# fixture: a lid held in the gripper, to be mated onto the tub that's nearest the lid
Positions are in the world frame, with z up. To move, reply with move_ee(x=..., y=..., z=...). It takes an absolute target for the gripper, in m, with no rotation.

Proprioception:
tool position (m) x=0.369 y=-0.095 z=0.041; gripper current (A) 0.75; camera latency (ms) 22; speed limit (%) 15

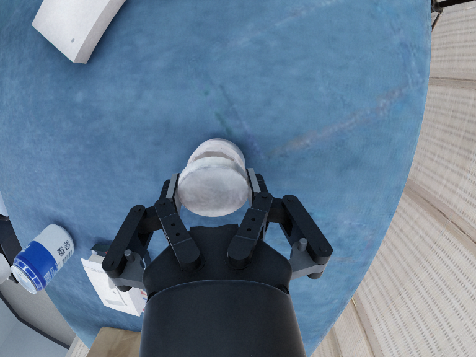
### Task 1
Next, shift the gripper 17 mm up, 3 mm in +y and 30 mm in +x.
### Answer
move_ee(x=0.399, y=-0.092, z=0.058)
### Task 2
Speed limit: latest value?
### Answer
15%
